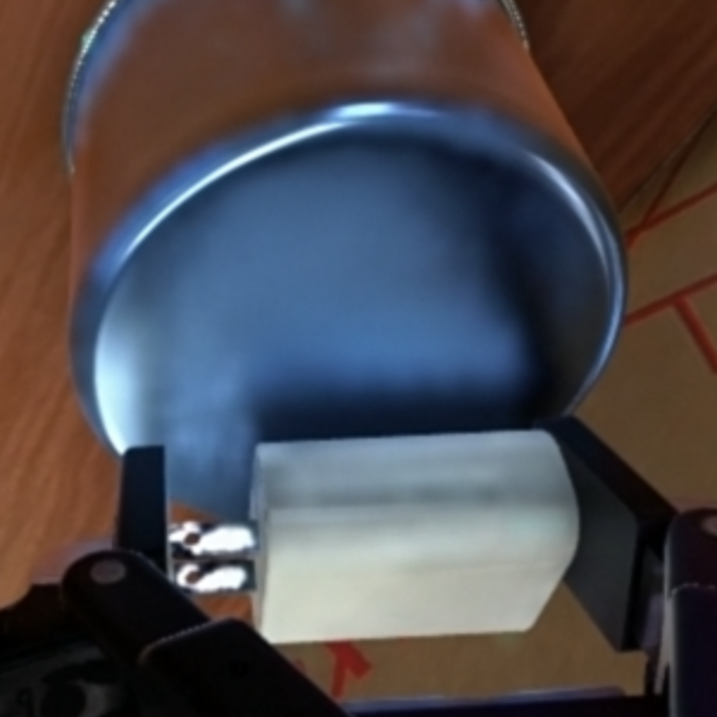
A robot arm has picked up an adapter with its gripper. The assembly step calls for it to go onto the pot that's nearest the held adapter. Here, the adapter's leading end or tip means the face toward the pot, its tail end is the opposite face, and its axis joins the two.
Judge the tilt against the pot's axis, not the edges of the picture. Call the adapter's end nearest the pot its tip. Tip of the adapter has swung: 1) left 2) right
2
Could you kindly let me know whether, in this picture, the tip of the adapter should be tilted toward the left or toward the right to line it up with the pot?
The tip should be tilted toward the left.
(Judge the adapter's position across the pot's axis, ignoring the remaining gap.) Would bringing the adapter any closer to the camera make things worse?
No
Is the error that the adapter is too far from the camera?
Yes
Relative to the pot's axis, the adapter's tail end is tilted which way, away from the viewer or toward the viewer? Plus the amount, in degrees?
Away, 6°
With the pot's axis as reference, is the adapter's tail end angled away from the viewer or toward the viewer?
Away
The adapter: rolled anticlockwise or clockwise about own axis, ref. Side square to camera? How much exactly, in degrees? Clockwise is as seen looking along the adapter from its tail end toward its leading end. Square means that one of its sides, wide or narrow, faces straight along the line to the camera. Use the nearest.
Clockwise, 15°
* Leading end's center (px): (384,483)
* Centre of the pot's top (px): (352,366)
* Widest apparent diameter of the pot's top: 555 px
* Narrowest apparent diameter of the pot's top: 399 px
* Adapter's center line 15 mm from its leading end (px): (400,557)
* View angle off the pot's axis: 44°
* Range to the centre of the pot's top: 16.1 cm
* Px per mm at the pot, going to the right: 6.4
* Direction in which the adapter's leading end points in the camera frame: [-0.04, -0.80, 0.60]
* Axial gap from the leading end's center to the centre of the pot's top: 3.1 mm
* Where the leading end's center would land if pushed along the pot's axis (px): (381,470)
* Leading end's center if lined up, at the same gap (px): (355,380)
